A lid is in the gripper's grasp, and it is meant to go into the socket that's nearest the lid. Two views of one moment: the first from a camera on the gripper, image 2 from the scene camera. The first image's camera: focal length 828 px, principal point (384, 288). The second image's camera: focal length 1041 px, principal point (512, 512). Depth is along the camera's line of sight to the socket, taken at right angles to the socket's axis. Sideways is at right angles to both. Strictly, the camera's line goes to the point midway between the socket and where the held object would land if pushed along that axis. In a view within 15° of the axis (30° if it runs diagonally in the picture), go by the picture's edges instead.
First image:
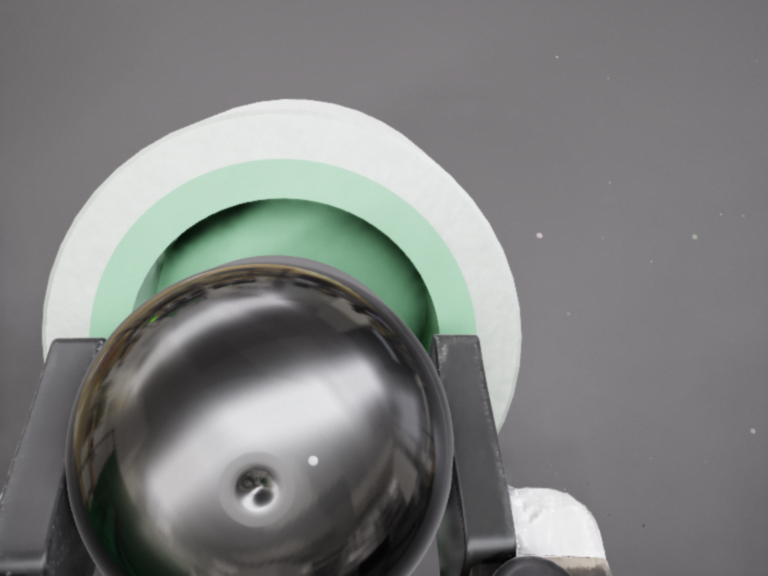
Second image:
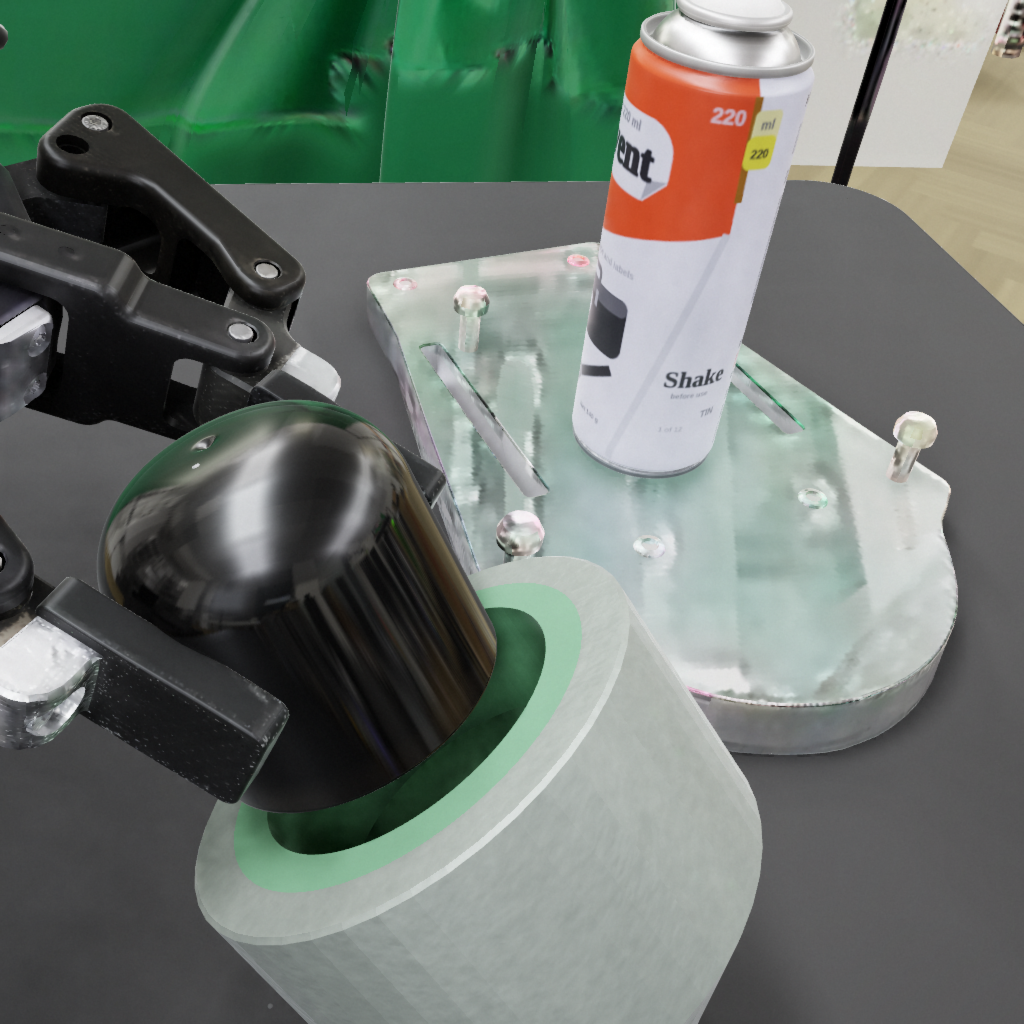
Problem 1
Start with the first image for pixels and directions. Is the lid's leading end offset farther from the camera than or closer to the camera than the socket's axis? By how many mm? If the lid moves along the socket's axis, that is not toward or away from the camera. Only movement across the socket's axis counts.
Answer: Farther, 7.7 mm
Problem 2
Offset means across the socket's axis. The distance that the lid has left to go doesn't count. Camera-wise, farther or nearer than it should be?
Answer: Farther
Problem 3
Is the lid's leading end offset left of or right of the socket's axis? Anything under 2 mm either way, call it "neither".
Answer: neither
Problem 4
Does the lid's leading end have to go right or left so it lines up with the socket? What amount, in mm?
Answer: Right, 0.4 mm
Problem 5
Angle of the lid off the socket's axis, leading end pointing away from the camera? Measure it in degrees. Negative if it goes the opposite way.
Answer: 12
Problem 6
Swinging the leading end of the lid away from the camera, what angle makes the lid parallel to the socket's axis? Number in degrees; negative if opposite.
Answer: -12
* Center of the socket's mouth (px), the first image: (286, 352)
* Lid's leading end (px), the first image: (275, 404)
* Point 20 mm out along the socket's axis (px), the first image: (279, 393)
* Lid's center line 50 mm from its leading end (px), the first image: (258, 481)
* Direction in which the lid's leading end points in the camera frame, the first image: [-0.09, -0.05, 0.99]
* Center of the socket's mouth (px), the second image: (403, 719)
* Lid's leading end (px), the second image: (357, 692)
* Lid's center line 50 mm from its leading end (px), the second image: (215, 460)
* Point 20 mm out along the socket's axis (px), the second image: (336, 634)
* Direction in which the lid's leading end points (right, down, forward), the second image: [0.36, 0.79, 0.49]
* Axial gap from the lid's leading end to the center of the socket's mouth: 6.5 mm
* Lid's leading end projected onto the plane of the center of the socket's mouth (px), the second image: (378, 718)
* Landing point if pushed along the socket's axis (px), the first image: (277, 390)
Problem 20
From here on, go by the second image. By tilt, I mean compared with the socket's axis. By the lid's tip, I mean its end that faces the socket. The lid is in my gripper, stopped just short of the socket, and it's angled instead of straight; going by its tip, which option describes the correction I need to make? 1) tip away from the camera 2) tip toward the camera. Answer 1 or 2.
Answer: 2
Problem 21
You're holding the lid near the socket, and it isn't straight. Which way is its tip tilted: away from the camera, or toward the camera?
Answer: away
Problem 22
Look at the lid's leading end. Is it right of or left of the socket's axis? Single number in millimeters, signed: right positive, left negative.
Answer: -3.3
